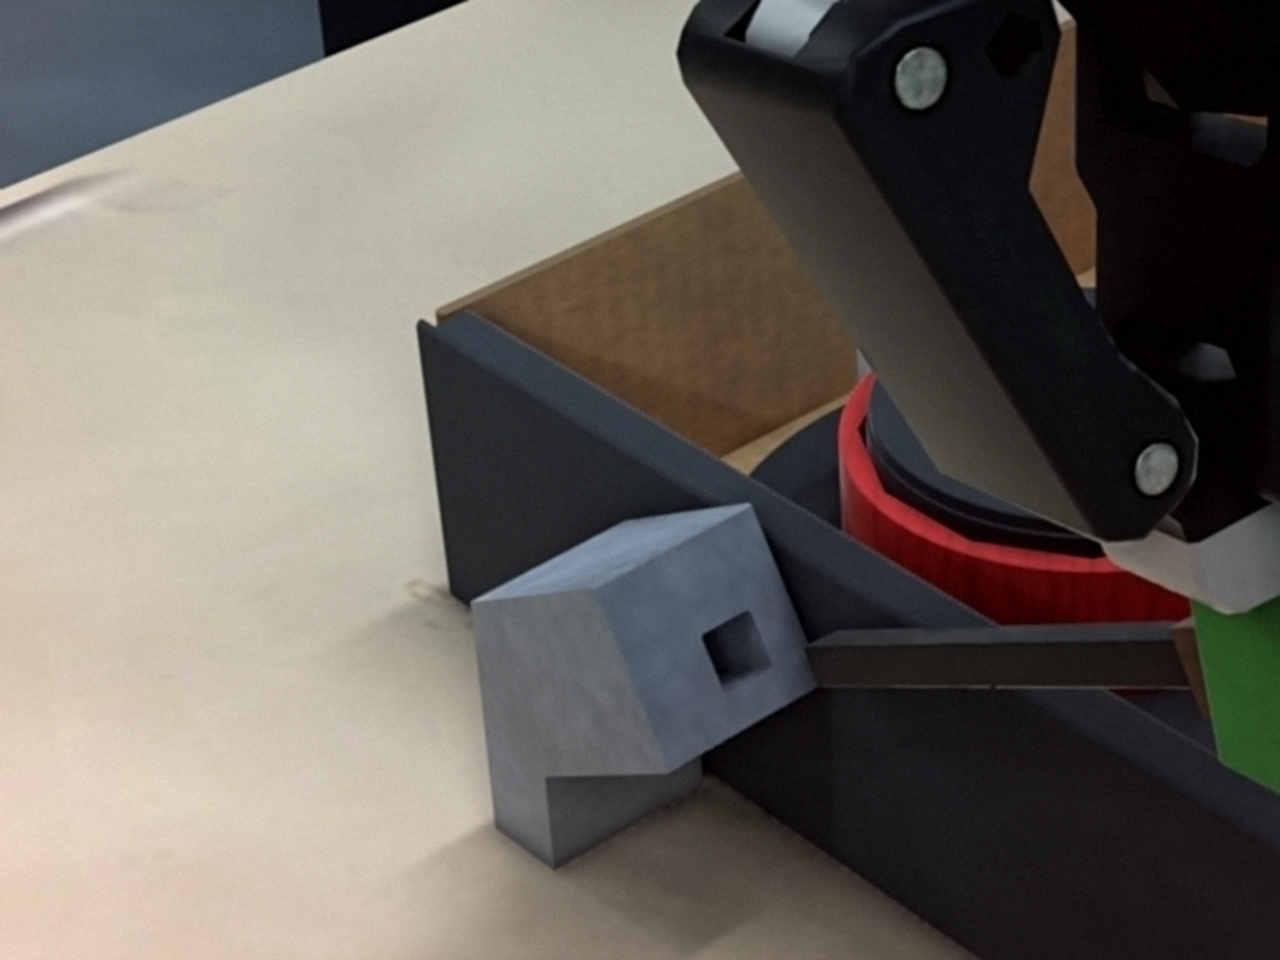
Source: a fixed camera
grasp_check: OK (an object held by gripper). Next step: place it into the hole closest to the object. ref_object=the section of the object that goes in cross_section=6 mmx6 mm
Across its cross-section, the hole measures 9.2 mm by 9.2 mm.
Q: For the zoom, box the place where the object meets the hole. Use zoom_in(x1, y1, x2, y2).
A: zoom_in(600, 510, 920, 830)
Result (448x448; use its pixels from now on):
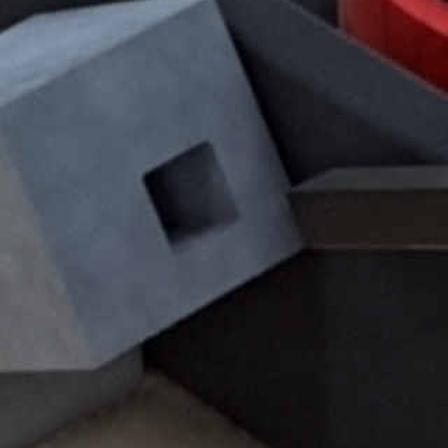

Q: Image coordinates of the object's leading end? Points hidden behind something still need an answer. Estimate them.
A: (294, 208)

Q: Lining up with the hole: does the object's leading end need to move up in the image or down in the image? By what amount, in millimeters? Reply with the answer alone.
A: up, 2 mm

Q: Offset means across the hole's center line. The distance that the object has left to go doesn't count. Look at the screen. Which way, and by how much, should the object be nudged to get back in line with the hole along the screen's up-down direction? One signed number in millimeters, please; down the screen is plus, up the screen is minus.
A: -2 mm

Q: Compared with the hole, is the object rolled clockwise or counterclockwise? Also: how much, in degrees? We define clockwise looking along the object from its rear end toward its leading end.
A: clockwise, 2 degrees

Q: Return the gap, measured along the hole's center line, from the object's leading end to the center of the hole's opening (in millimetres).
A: 15 mm

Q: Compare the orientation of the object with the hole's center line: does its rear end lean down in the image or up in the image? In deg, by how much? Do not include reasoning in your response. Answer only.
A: down, 1 degree

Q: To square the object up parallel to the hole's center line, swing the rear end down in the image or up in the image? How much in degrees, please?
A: up, 1 degree

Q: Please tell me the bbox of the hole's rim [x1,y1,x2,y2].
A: [140, 137, 243, 258]

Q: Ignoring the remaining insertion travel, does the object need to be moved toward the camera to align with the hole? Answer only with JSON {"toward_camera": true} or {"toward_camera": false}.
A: {"toward_camera": true}

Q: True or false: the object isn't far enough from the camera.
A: False

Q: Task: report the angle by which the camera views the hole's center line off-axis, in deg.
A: 33 degrees

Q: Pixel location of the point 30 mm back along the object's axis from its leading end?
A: (433, 206)

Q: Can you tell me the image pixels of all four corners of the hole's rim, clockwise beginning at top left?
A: (140, 175), (209, 137), (243, 220), (174, 258)

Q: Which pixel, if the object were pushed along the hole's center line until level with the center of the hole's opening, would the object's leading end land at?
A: (209, 214)

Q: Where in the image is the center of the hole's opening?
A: (191, 198)

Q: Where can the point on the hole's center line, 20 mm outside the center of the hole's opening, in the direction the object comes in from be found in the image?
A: (302, 189)

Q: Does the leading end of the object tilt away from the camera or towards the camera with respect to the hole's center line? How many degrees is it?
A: away, 9 degrees

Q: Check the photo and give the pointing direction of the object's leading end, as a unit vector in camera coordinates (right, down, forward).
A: [-0.39, 0.05, 0.92]
